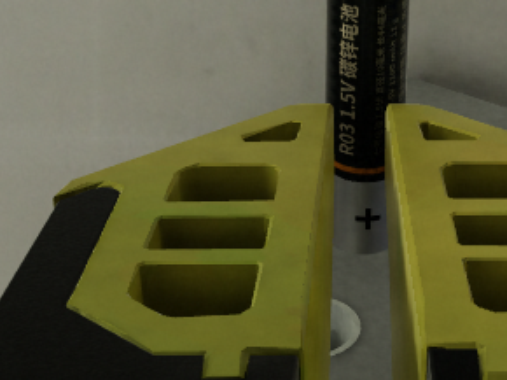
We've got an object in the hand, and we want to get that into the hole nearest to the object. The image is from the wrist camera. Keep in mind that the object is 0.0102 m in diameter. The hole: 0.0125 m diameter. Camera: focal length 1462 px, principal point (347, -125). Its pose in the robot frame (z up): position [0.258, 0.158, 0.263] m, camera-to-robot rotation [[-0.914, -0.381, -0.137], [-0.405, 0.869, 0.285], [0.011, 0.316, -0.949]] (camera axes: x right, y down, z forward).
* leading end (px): (362, 239)
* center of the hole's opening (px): (308, 326)
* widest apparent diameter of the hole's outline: 92 px
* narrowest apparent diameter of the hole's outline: 56 px
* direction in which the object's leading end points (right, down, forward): [-0.02, 0.92, 0.40]
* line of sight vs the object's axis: 53 degrees
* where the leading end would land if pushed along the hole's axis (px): (360, 341)

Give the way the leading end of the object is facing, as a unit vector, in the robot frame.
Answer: [-0.39, 0.92, -0.09]

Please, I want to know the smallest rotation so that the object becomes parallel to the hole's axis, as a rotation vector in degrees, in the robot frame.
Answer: [5, 2, 0]

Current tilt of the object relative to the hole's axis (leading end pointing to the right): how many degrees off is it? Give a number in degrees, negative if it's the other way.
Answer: 0

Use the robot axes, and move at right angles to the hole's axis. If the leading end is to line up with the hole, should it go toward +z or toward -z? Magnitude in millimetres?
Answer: 3.4 mm -z

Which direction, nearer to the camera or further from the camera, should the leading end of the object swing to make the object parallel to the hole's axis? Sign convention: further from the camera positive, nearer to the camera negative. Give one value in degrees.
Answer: -5

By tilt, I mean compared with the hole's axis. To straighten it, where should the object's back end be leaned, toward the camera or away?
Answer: It should be leaned away from the camera.

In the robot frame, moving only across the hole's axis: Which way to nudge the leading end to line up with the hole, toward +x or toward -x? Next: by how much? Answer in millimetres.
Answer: 6.5 mm +x

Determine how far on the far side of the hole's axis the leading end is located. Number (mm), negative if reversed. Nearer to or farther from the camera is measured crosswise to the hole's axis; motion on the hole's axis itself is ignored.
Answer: -3.3
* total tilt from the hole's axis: 5 degrees
